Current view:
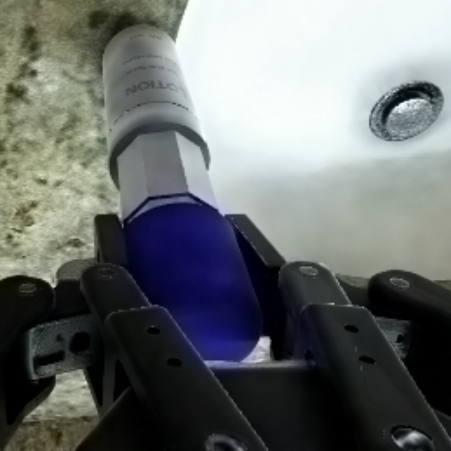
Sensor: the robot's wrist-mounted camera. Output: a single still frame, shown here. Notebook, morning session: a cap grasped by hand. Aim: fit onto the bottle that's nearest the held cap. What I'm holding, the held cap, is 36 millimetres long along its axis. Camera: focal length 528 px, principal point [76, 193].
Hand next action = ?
Move the cap 4.7 mm toward the viewer. Then slide it straight on.

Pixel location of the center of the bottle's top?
[171, 230]

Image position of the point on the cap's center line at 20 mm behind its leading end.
[186, 299]

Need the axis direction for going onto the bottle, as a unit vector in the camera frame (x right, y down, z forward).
[0.00, -0.63, 0.77]

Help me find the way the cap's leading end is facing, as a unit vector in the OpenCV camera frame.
[-0.01, -0.62, 0.78]

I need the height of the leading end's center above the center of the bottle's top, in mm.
3.0

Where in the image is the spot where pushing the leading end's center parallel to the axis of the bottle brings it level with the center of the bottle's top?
[173, 241]
